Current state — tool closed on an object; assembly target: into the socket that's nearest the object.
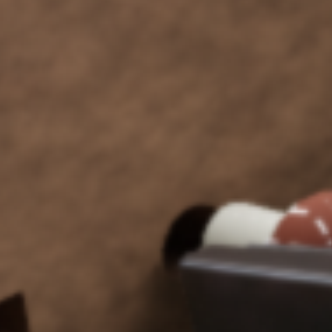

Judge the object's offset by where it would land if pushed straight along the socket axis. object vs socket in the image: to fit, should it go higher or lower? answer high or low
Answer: low
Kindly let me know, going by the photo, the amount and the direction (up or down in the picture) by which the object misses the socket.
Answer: Up, 1.4 mm
